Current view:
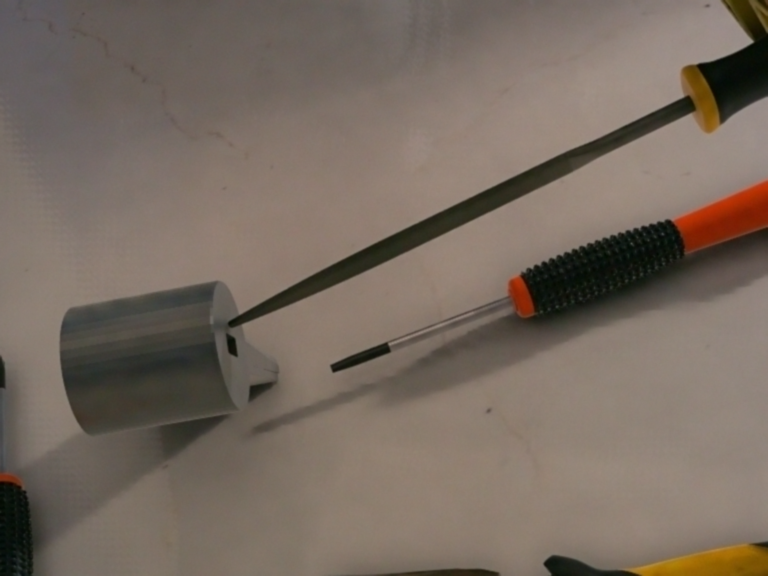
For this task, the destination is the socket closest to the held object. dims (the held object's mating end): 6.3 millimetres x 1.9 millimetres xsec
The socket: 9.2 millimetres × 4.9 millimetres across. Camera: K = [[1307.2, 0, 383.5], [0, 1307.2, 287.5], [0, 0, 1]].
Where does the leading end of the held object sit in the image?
[229, 325]

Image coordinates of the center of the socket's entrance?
[231, 345]

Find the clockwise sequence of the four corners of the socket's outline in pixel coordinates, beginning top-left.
[225, 332], [235, 337], [238, 358], [228, 353]

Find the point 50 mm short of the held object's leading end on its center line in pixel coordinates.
[425, 231]

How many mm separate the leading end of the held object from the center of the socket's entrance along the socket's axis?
0.3 mm

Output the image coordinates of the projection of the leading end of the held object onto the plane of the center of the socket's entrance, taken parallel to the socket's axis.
[227, 325]

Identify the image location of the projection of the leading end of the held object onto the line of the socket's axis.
[233, 345]

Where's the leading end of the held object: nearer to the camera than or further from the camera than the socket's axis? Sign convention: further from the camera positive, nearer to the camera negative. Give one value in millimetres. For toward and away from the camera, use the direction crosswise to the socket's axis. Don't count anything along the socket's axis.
-0.6

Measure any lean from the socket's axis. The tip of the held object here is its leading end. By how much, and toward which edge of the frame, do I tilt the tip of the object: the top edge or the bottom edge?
15° toward the top edge

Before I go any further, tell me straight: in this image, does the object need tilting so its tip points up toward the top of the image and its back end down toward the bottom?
Yes

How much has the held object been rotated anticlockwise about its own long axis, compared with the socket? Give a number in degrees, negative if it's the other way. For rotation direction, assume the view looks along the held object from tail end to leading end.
-13

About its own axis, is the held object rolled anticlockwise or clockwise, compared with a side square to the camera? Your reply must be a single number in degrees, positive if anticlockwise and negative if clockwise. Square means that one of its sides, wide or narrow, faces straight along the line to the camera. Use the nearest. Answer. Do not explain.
-27

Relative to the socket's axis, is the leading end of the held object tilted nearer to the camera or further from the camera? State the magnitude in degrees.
further, 1 degree

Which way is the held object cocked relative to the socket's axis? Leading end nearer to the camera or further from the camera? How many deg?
further, 1 degree

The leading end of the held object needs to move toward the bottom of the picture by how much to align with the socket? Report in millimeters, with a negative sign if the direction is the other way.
4.6

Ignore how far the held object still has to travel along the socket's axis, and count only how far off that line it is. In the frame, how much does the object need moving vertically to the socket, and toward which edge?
4.6 mm, toward the bottom edge
